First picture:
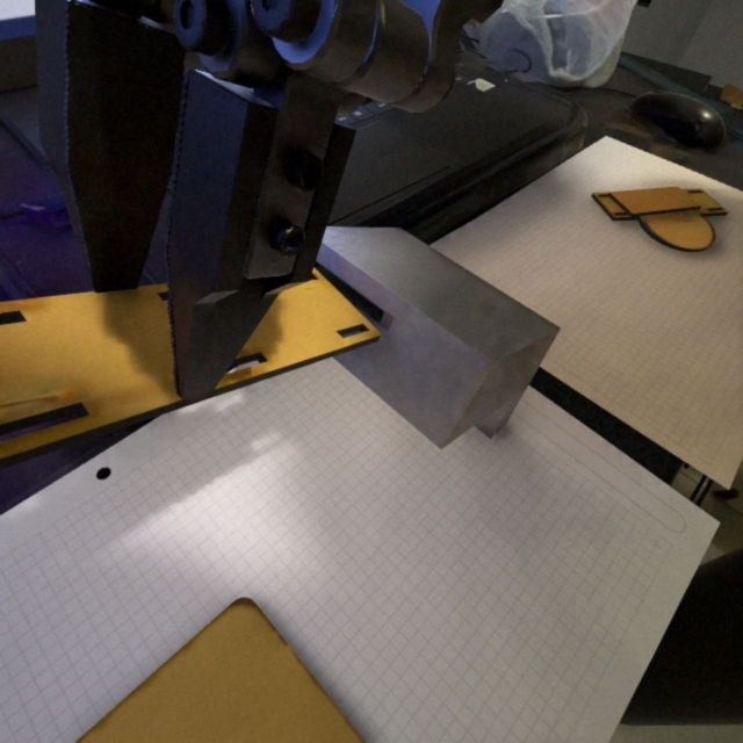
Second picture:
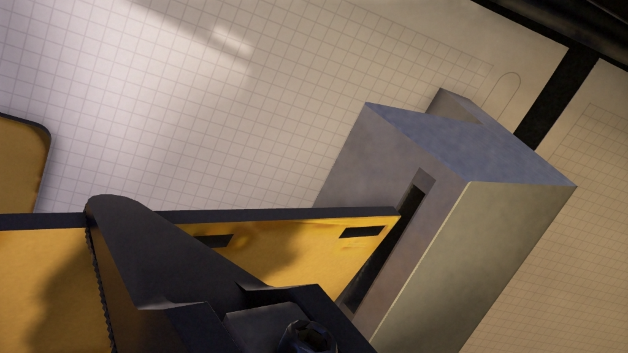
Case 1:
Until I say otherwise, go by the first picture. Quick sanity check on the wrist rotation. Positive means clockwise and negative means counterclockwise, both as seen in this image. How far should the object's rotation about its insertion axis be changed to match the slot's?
-9°
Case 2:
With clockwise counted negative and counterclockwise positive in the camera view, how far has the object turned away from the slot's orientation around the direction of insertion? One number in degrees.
-9°
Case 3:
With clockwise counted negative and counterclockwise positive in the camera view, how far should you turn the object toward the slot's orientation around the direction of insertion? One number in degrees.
+9°
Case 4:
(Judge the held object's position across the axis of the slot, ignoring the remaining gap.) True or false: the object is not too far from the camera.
True
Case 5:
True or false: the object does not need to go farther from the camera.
False
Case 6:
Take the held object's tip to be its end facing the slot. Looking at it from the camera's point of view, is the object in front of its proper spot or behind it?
front
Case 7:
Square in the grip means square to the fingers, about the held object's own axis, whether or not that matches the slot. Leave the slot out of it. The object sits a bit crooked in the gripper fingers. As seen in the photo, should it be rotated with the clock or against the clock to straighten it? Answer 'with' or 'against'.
against
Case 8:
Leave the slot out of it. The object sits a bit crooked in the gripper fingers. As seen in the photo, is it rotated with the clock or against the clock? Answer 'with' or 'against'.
with
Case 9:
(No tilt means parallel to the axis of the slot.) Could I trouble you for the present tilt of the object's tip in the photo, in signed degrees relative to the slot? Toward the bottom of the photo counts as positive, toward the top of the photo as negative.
-2°
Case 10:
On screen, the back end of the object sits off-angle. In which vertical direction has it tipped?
Down
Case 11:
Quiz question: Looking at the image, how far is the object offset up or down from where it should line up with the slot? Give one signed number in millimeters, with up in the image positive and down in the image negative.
-4.7 mm
